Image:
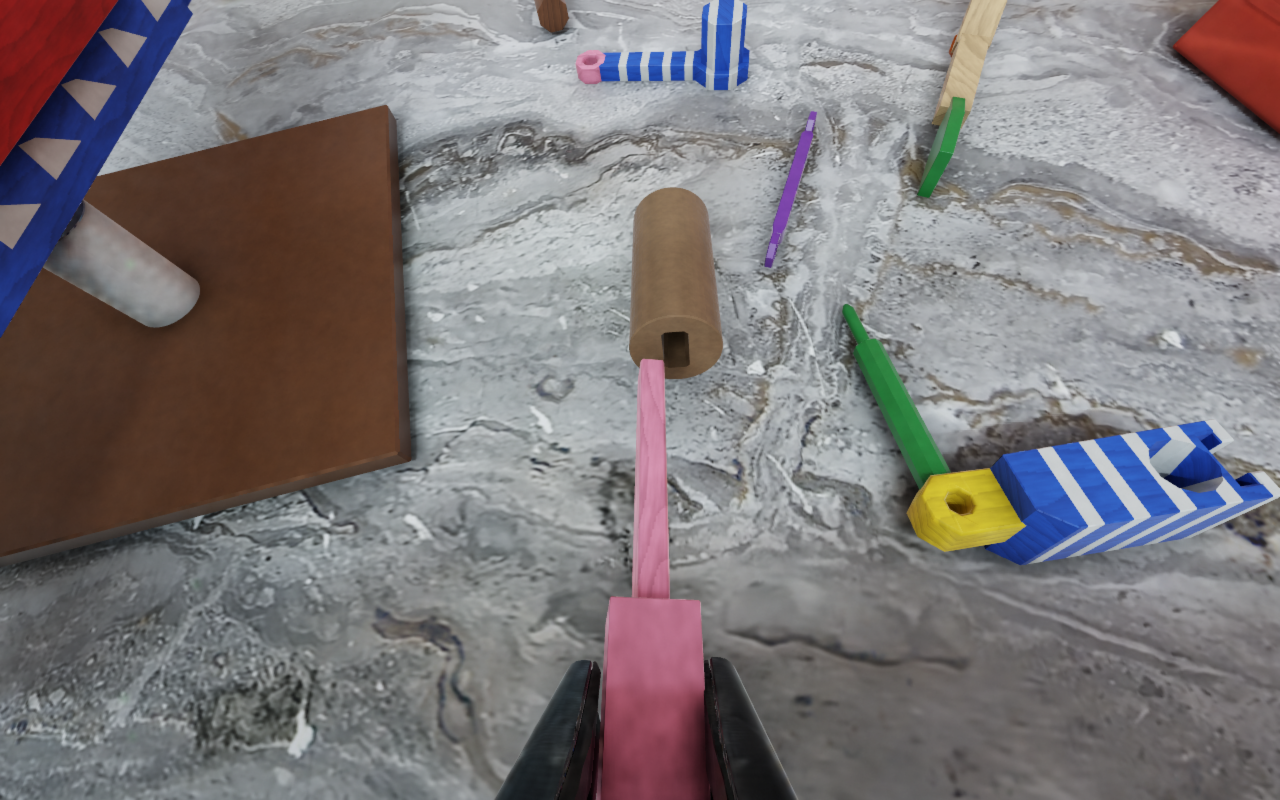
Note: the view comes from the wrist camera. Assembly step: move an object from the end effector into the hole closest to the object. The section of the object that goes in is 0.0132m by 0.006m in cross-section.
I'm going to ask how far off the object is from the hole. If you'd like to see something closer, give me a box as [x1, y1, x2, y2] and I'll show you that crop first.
[510, 250, 810, 550]
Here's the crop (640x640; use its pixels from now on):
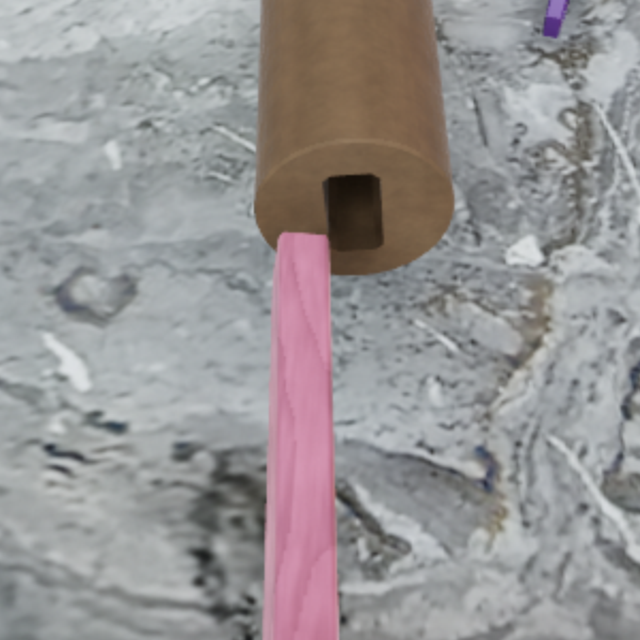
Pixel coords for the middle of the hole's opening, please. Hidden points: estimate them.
(353, 214)
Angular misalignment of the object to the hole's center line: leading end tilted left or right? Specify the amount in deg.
0°
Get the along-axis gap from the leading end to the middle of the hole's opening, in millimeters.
8.6 mm
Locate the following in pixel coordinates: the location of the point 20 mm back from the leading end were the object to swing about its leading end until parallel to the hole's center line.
(300, 393)
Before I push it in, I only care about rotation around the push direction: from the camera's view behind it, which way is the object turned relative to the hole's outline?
Clockwise
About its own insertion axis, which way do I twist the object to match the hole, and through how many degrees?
Counterclockwise, through 12 degrees.
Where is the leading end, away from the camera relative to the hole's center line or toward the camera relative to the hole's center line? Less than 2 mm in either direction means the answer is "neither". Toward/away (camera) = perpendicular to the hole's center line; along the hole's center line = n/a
toward
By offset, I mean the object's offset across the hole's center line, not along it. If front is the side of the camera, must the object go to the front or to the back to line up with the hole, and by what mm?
To the back, 2.4 mm.
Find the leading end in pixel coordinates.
(300, 254)
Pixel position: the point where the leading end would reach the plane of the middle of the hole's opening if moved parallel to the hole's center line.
(300, 202)
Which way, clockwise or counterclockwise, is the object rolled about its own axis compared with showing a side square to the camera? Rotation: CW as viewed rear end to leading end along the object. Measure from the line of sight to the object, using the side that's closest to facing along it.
clockwise
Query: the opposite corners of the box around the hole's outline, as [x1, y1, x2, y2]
[321, 172, 383, 251]
